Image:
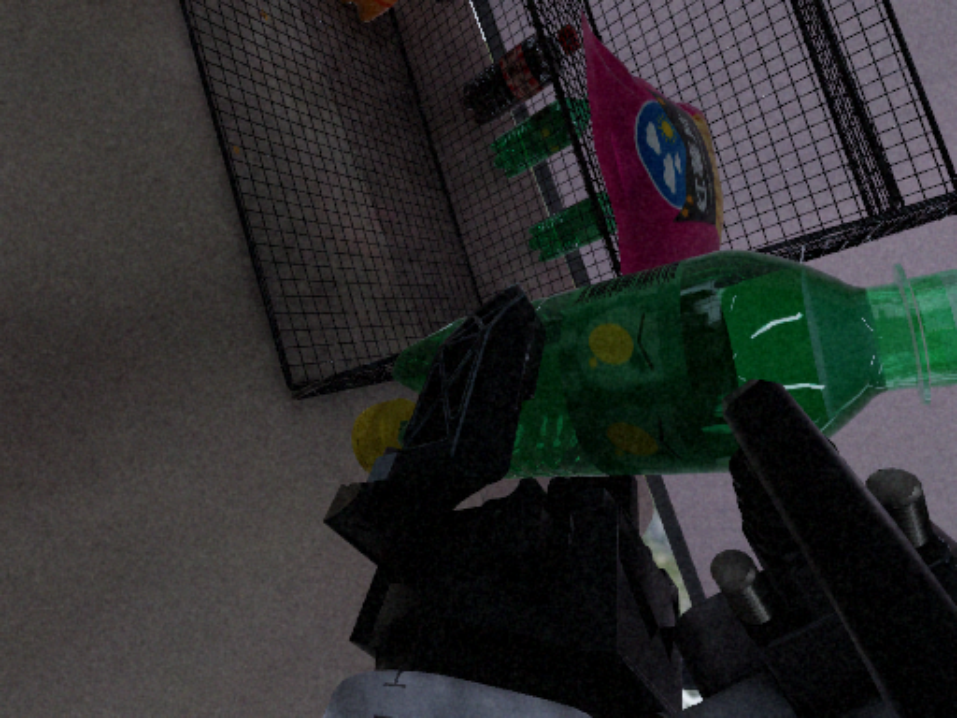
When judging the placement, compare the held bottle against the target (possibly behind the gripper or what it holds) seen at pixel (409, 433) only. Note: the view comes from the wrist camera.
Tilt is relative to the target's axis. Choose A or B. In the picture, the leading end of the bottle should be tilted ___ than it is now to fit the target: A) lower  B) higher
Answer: A
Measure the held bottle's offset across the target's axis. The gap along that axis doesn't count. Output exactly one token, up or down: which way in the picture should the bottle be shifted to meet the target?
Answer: down
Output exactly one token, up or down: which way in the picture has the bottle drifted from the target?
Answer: up
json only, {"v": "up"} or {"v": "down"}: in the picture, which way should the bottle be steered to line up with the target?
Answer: {"v": "down"}
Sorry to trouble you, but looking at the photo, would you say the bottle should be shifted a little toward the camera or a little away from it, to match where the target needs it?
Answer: toward
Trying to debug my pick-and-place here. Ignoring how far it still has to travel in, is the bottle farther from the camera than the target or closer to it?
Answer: Farther
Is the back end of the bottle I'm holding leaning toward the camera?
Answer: Yes.
